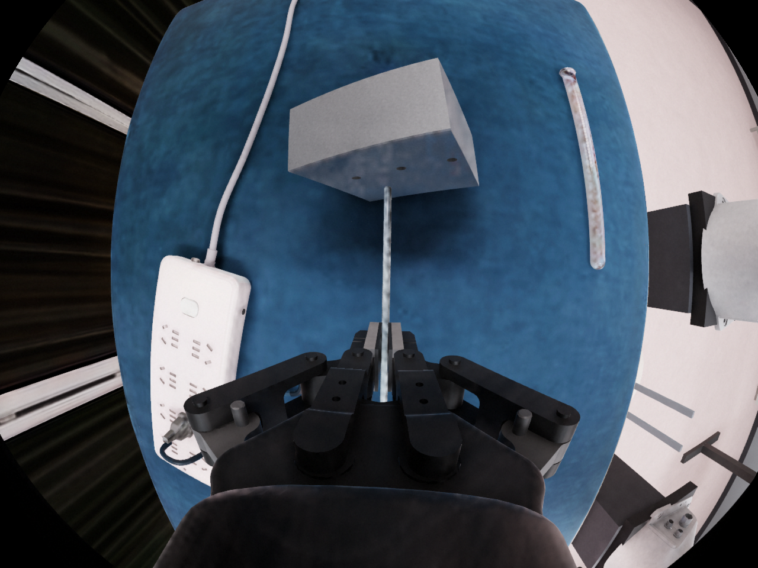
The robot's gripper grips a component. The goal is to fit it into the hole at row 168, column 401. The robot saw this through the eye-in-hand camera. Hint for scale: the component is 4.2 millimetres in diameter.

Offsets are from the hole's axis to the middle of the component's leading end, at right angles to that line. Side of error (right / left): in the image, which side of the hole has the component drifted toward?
Left
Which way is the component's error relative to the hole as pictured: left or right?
Left
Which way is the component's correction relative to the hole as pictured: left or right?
Right
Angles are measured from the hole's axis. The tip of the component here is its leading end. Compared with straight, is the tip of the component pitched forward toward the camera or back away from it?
The tip is pitched back away from the camera.
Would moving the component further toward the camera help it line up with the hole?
Yes
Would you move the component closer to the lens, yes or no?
Yes
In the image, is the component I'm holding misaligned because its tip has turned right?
Yes
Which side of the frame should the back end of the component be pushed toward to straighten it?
Right
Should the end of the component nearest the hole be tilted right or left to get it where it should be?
left
